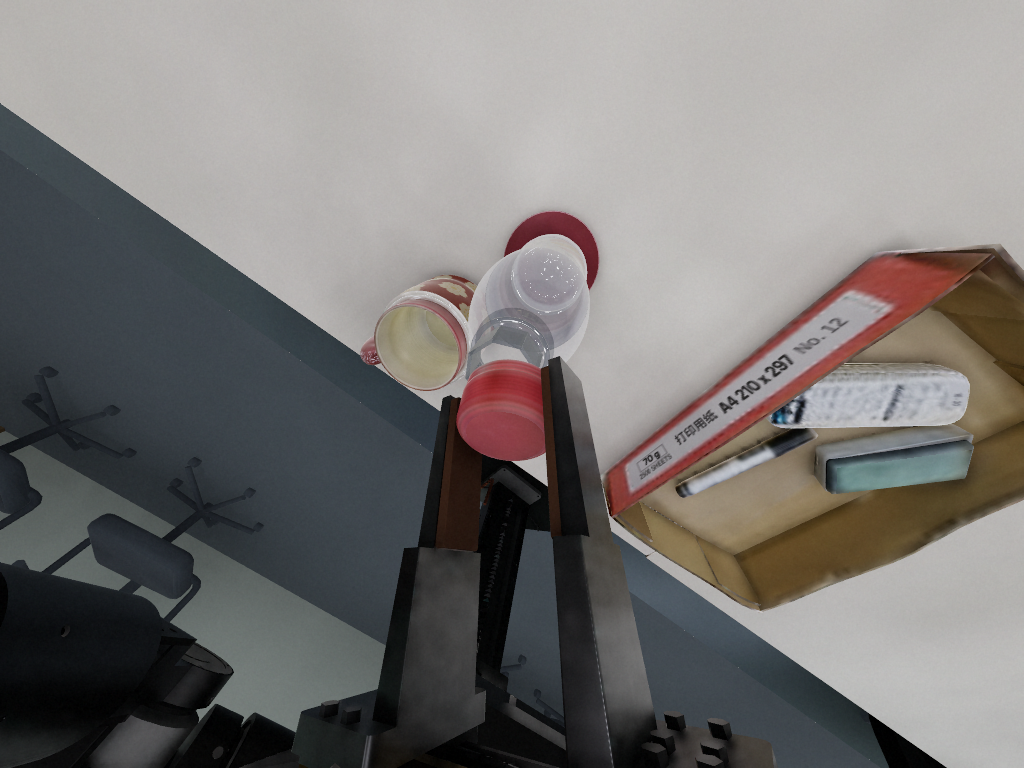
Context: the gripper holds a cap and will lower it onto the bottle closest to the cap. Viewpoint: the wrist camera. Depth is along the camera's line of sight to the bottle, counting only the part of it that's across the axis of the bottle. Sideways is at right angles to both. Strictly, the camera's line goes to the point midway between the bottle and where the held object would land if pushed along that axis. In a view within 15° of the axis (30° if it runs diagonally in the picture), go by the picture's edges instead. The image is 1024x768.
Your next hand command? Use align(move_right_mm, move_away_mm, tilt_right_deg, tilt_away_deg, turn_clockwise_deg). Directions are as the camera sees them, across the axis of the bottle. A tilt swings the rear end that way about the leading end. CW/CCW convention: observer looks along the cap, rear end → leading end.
align(-6.4, -1.8, -9, -14, 0)
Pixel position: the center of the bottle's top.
(500, 374)
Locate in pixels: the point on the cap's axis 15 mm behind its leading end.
(506, 429)
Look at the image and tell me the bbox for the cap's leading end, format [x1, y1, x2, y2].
[467, 358, 559, 422]
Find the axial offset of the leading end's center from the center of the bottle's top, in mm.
5.6 mm
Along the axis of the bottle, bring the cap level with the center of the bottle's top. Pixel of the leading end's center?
(515, 385)
